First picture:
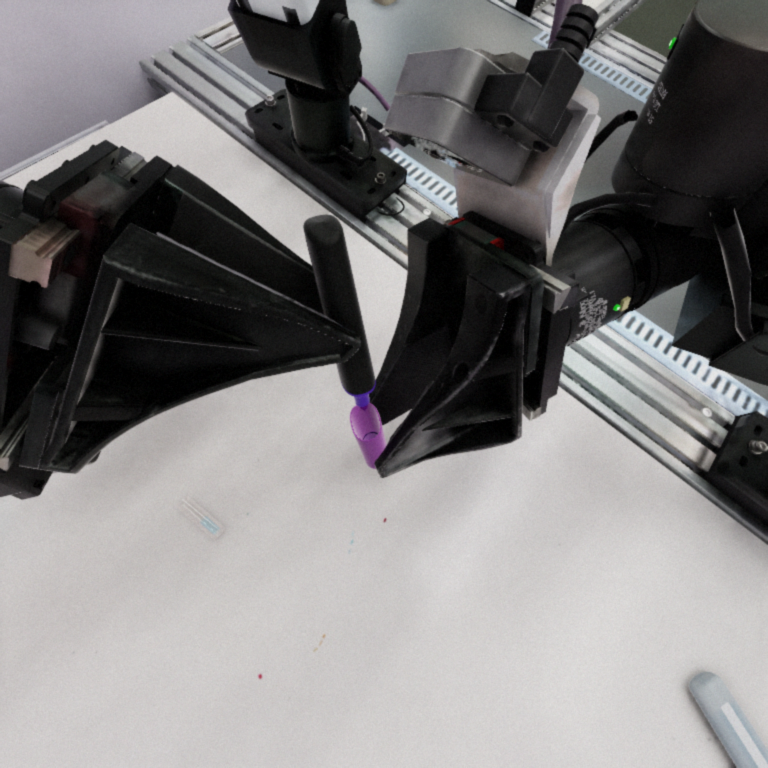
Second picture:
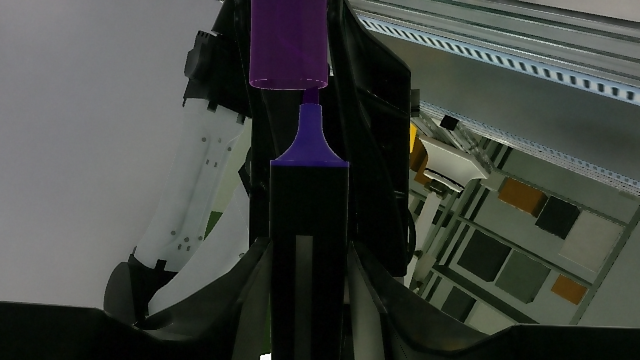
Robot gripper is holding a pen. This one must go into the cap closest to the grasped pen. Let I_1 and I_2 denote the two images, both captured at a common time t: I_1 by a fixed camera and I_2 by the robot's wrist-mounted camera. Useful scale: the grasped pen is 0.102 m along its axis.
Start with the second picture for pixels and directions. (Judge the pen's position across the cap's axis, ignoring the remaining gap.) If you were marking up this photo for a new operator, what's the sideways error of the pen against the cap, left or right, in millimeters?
Right, 8 mm

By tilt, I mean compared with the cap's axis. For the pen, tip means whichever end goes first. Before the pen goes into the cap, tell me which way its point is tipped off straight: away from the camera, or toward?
Toward

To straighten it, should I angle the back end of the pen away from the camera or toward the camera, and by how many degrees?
Toward the camera, 3 degrees

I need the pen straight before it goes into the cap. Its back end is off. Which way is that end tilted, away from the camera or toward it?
Away from the camera.
